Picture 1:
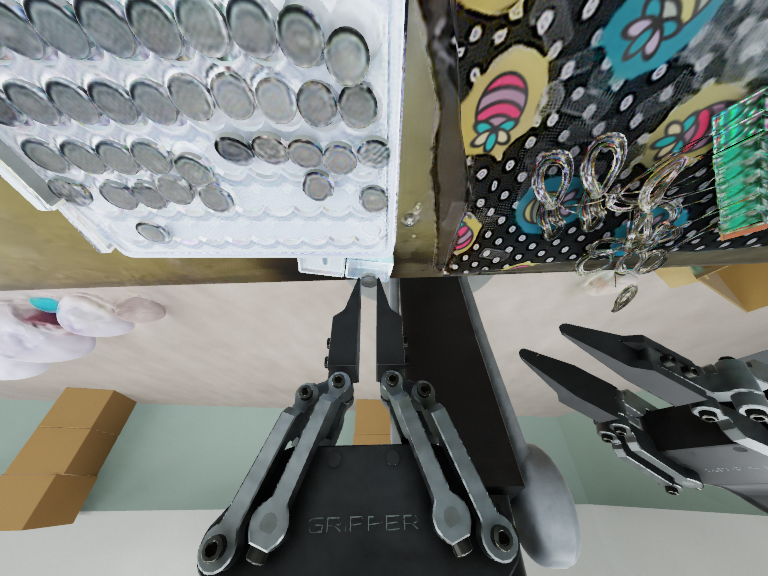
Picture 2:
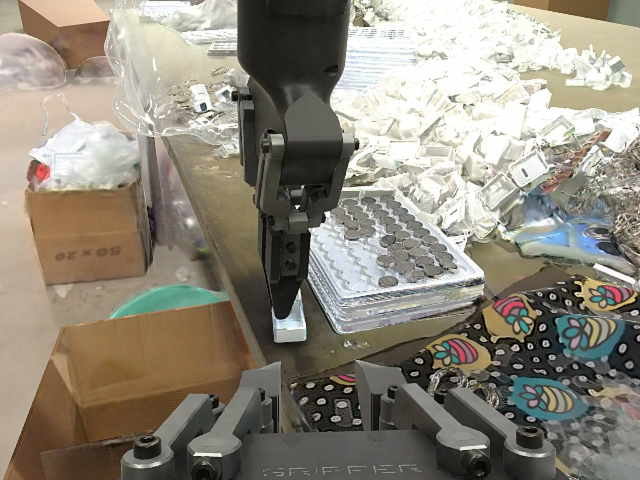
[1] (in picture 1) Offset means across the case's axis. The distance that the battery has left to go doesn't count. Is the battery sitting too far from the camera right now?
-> Yes
